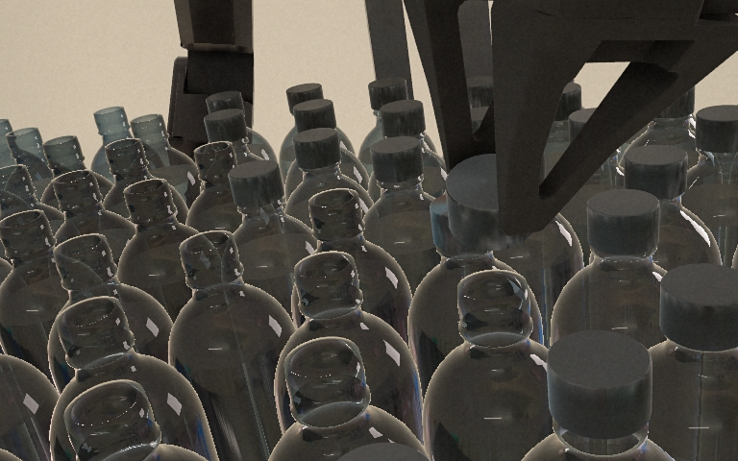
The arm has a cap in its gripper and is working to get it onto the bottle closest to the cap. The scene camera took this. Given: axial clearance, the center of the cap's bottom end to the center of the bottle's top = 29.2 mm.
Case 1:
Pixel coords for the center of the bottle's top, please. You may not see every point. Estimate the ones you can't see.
(492, 285)

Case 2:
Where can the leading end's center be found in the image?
(492, 220)

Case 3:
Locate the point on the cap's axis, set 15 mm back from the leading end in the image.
(490, 184)

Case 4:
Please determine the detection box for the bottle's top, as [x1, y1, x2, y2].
[457, 268, 527, 303]

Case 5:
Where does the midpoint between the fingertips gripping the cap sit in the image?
(492, 203)

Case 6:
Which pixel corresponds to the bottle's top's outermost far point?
(490, 269)

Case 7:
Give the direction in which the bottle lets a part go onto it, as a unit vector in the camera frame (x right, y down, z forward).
[0.14, 0.90, 0.41]

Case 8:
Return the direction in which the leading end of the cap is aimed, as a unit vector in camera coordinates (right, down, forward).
[0.15, 0.73, 0.66]

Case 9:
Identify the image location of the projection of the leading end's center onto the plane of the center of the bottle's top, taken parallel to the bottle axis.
(498, 298)

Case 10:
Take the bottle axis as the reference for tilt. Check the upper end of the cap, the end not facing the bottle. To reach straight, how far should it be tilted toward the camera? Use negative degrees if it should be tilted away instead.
-17.5°

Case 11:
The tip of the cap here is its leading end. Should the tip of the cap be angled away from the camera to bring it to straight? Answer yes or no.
no

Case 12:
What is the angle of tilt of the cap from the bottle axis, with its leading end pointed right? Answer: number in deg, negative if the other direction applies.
-1.3

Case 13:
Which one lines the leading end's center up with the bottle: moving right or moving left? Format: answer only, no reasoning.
Left

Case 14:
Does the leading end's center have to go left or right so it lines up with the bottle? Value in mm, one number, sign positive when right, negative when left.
-2

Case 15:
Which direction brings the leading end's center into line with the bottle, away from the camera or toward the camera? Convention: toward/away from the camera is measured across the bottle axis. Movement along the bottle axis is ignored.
Away

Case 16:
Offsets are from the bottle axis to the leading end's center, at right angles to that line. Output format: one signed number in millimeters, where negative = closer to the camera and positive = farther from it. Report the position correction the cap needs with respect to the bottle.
9
